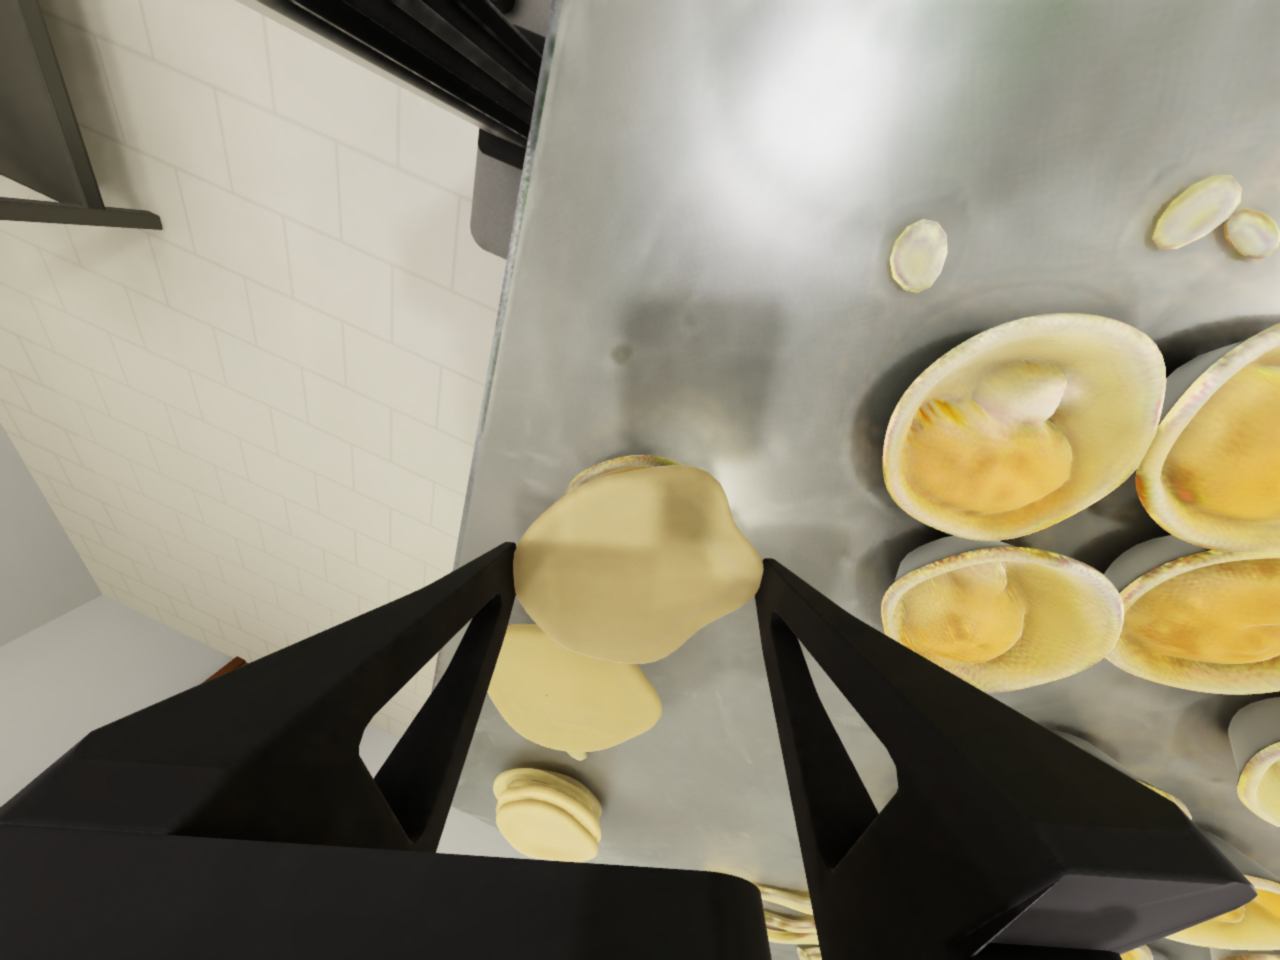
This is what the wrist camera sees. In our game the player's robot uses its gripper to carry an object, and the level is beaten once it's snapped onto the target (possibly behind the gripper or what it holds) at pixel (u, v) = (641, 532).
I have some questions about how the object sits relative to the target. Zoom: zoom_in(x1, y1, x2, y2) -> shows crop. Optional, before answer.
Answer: zoom_in(420, 330, 820, 730)
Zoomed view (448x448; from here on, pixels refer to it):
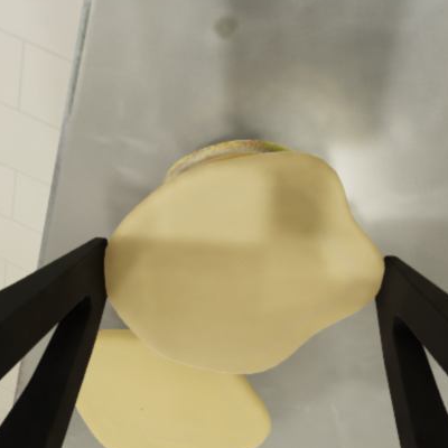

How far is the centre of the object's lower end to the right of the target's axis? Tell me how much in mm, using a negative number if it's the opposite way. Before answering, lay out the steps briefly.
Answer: Leading end at (250, 255), target at (248, 226)
Gap along the axis ≈ 9.4 mm
Pushed straight on, it lands at (258, 234)
Its miss has a component of 11.9 px to the right
Scale that way ≈ 3.57 px/mm
Offset = 11.9 / 3.57 = 3.3 mm
=> +3.3

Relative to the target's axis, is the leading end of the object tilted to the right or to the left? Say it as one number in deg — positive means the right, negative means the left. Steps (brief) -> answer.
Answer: Leading end at (250, 255)
10 mm back along its center line: (250, 282)
If it were straight, that would be at (241, 282)
The difference has a component of 8.0 px to the right
At about 4.13 px/mm, that's 8.0 / 4.13 = 1.9 mm
Its tail end leans asin(1.9 / 10) = 11° that way, so its leading end points to the left
=> -11

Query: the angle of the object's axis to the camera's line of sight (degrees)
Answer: 40°

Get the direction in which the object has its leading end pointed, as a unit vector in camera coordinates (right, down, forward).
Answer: [0.03, -0.48, 0.87]

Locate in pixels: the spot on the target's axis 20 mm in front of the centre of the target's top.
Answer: (229, 274)

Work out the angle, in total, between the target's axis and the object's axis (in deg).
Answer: 12°
